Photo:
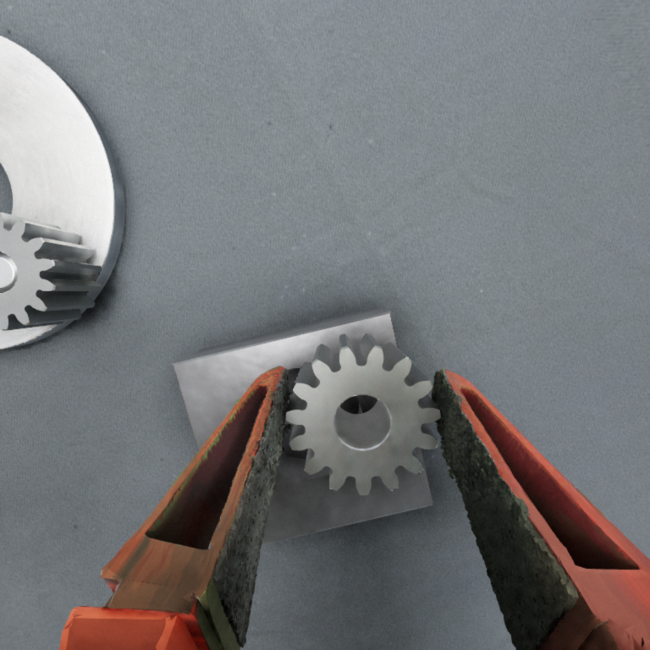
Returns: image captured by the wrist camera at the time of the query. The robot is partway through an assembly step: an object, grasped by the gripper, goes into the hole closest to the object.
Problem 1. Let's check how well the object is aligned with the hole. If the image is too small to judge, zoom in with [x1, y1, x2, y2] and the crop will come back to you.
[210, 260, 550, 600]
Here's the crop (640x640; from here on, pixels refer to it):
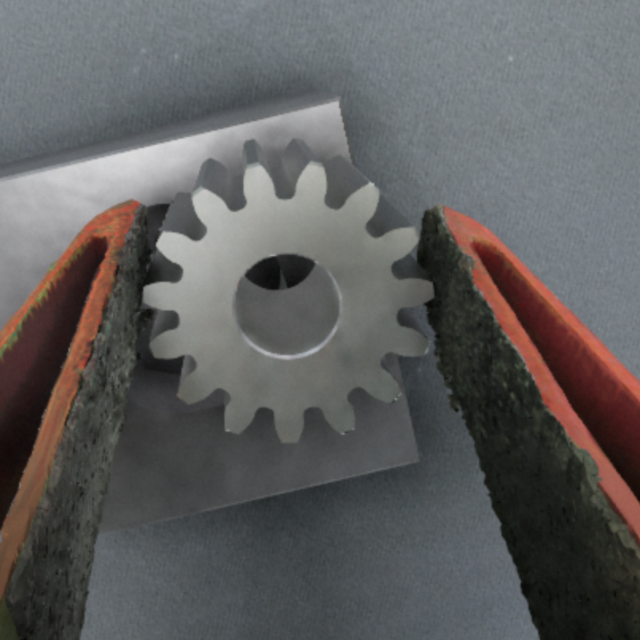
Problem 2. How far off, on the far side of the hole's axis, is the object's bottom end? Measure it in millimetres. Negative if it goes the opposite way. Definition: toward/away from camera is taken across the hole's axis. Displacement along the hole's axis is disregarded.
-15.9
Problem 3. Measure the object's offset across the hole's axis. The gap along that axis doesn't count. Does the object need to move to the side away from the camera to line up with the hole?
Yes
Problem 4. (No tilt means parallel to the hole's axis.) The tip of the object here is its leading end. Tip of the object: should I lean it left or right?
Left.
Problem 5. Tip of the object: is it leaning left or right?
Right.
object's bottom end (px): [276, 250]
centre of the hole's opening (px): [180, 309]
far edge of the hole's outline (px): [189, 412]
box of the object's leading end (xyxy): [162, 137, 390, 359]
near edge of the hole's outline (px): [170, 202]
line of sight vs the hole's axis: 23.8 degrees
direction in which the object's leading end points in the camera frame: [0.04, -0.11, 0.99]
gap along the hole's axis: 13.6 mm
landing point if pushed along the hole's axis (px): [268, 229]
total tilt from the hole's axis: 3.0 degrees
